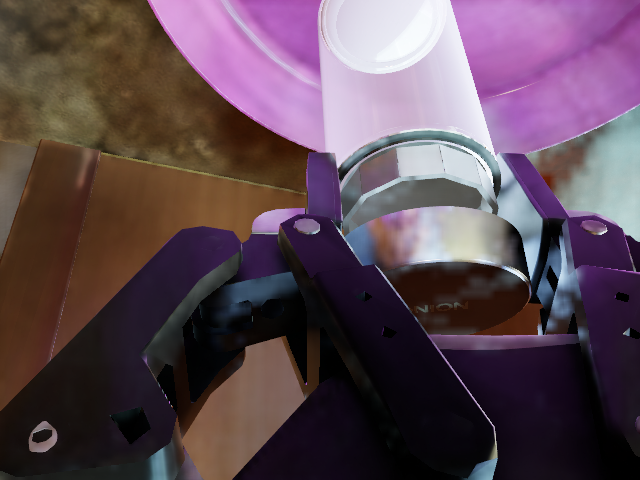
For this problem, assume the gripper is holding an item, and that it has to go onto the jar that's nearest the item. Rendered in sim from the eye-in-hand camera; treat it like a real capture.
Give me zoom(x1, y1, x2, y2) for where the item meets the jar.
zoom(270, 90, 580, 400)
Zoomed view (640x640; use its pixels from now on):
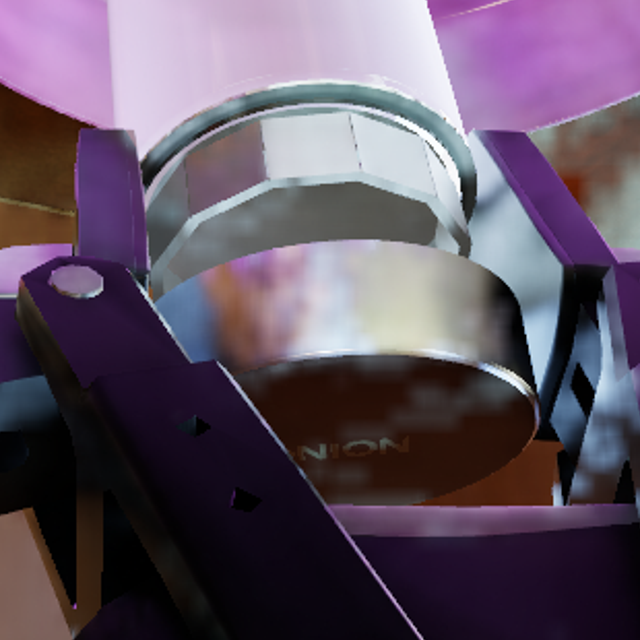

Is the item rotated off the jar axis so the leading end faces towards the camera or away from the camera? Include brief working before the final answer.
Leading end at (321, 344)
10 mm back along its center line: (330, 425)
If it were straight, that would be at (334, 419)
The difference has a component of 6.4 px away from the camera
At about 4.95 px/mm, that's 6.4 / 4.95 = 1.3 mm
Its rear end leans asin(1.3 / 10) = 7° that way, so its leading end points towards the camera
So: Towards

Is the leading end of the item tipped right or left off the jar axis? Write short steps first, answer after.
Leading end at (321, 344)
10 mm back along its center line: (330, 425)
If it were straight, that would be at (334, 419)
The difference has a component of 4.3 px left
At about 9.38 px/mm, that's 4.3 / 9.38 = 0.5 mm
Its rear end leans asin(0.5 / 10) = 3° that way, so its leading end points right
So: Right
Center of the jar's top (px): (309, 283)
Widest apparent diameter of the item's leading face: 395 px
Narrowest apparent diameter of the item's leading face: 183 px
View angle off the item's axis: 62°
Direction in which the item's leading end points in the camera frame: [-0.02, -0.86, 0.50]
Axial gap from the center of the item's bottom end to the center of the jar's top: 9.1 mm
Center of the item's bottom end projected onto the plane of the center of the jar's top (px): (310, 282)
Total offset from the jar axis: 0.3 mm
